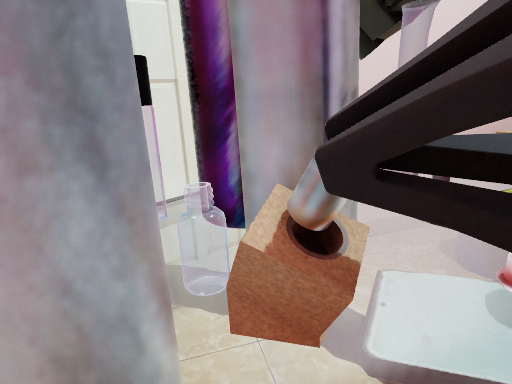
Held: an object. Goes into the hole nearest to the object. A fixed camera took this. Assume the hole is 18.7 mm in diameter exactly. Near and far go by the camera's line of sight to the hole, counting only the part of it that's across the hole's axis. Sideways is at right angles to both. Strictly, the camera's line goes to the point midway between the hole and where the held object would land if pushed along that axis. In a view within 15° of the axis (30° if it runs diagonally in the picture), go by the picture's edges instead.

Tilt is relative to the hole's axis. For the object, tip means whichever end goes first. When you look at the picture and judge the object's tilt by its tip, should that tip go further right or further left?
The tip should go further right.
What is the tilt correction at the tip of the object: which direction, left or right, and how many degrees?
Right, 5.0°
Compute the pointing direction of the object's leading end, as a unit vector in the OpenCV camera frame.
[-0.33, 0.70, 0.63]
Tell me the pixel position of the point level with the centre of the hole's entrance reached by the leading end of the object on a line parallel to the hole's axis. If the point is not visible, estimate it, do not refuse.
(305, 217)
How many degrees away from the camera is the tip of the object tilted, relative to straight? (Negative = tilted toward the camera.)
-5.9°
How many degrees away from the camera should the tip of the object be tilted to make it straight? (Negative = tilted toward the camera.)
5.9°
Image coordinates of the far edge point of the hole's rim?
(325, 215)
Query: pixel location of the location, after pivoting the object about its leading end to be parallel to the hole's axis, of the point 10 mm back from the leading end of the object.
(318, 192)
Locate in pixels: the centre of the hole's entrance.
(317, 231)
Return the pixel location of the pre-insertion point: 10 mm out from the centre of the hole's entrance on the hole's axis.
(328, 213)
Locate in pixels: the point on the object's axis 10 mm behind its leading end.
(321, 192)
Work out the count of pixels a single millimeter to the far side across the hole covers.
2.1
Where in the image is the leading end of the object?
(308, 212)
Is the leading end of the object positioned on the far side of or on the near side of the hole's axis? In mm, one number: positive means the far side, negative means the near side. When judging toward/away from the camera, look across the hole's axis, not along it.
+3.3
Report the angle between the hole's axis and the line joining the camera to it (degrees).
44.3°
